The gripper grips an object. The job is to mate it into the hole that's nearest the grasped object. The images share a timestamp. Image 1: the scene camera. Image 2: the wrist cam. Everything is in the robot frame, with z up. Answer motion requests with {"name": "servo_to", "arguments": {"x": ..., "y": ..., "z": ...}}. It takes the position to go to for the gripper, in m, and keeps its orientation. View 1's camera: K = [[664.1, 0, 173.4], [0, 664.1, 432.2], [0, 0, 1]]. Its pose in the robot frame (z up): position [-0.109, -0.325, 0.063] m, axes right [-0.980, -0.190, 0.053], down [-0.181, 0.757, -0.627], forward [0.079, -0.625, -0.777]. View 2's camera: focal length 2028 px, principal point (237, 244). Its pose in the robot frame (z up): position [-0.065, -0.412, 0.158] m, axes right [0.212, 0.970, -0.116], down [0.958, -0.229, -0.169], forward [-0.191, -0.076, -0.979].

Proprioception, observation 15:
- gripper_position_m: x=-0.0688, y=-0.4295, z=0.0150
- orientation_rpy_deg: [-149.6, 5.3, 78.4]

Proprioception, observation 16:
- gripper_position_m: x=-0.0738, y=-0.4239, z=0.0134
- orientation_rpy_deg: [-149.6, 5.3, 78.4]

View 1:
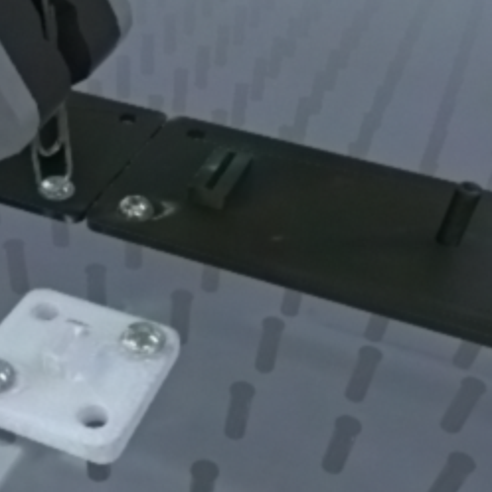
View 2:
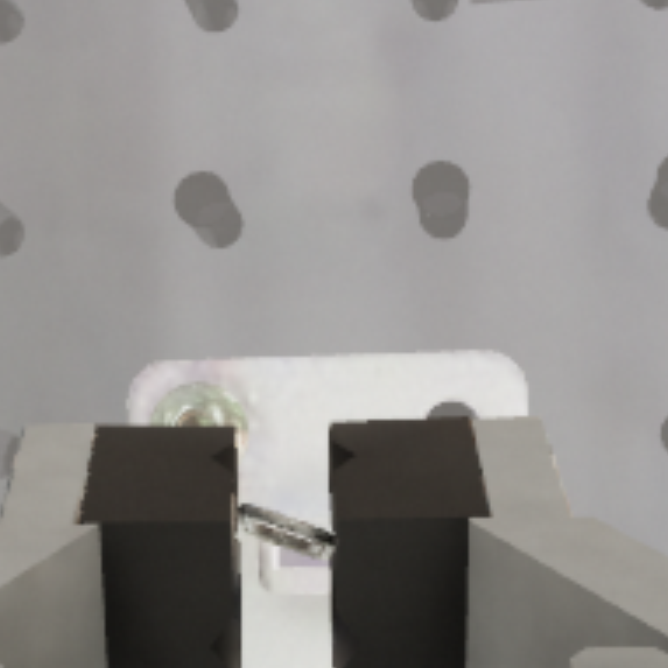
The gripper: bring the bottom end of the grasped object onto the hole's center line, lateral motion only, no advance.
{"name": "servo_to", "arguments": {"x": -0.0733, "y": -0.4235, "z": 0.0134}}

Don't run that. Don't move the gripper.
{"name": "servo_to", "arguments": {"x": -0.0738, "y": -0.4239, "z": 0.0134}}
